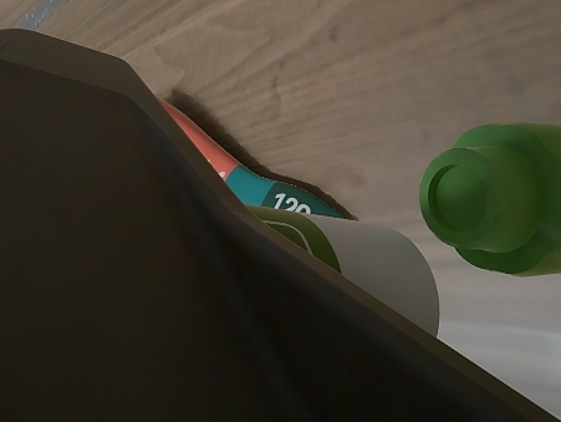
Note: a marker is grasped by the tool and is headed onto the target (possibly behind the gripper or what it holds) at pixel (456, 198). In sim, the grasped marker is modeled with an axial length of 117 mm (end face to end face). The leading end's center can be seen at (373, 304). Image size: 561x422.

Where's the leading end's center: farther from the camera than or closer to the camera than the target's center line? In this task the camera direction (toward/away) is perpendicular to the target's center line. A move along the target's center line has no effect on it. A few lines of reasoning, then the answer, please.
Leading end at (373, 304), target at (456, 198)
Gap along the axis ≈ 5.1 mm
Pushed straight on, it lands at (405, 300)
Its miss has a component of 64.6 px farther from the camera
Scale that way ≈ 7.6 px/mm
Offset = 64.6 / 7.6 = 8.5 mm
So: Farther
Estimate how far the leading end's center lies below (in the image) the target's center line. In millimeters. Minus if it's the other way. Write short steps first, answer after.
Leading end at (373, 304), target at (456, 198)
Gap along the axis ≈ 5.1 mm
Pushed straight on, it lands at (405, 300)
Its miss has a component of 99.3 px down in the image
Scale that way ≈ 9.48 px/mm
Offset = 99.3 / 9.48 = 10.5 mm
So: 10.5
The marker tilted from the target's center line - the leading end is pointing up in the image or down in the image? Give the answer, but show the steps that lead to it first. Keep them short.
Leading end at (373, 304)
10 mm back along its center line: (306, 301)
If it were straight, that would be at (302, 312)
The difference has a component of 11.9 px up in the image
At about 10.35 px/mm, that's 11.9 / 10.35 = 1.1 mm
Its back end leans asin(1.1 / 10) = 6° that way, so its leading end points down in the image
So: Down
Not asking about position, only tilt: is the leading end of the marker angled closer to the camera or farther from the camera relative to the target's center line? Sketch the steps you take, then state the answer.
If it were straight, the marker would be seen about 44° from end-on
It's seen about 40° from end-on
Its back end leans 44 - 40 = 4° closer to the camera, so its leading end points farther from the camera
So: Farther
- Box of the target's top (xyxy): [414, 147, 503, 250]
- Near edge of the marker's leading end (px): (443, 305)
